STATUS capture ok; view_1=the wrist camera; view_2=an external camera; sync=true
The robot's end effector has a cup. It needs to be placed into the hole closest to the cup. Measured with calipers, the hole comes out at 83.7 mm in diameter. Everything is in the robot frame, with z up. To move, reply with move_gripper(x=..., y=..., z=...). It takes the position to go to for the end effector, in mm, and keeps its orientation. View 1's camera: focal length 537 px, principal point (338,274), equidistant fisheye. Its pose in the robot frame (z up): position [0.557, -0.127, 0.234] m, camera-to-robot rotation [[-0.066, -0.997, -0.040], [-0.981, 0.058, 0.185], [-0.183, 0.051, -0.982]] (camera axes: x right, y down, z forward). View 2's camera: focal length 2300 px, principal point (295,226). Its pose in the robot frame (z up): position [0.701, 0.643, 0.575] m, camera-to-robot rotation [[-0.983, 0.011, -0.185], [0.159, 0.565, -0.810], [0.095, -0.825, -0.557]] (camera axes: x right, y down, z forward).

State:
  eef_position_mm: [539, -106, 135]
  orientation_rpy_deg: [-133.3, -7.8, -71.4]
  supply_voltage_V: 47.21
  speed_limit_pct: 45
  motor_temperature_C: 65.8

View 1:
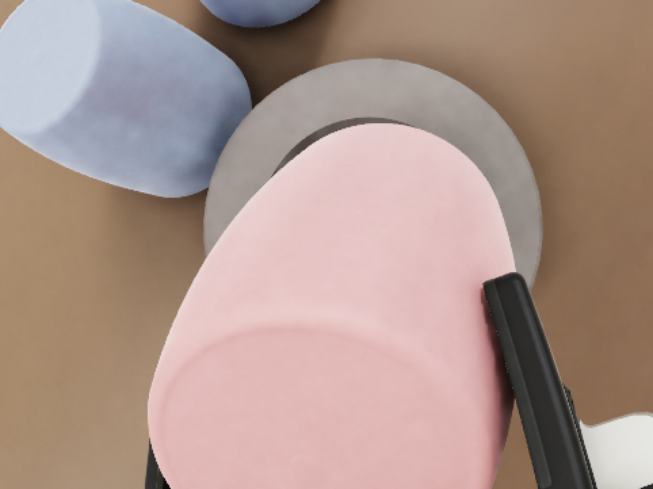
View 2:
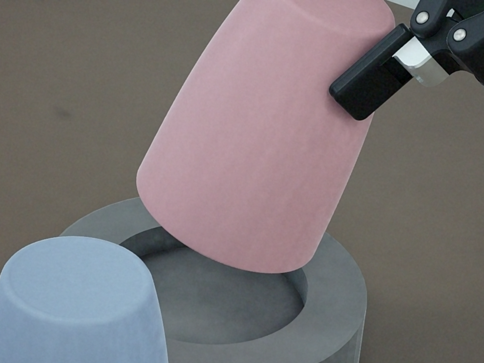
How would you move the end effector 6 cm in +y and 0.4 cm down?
move_gripper(x=539, y=-46, z=131)
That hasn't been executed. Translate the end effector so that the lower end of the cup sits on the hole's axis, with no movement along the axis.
move_gripper(x=547, y=-98, z=135)
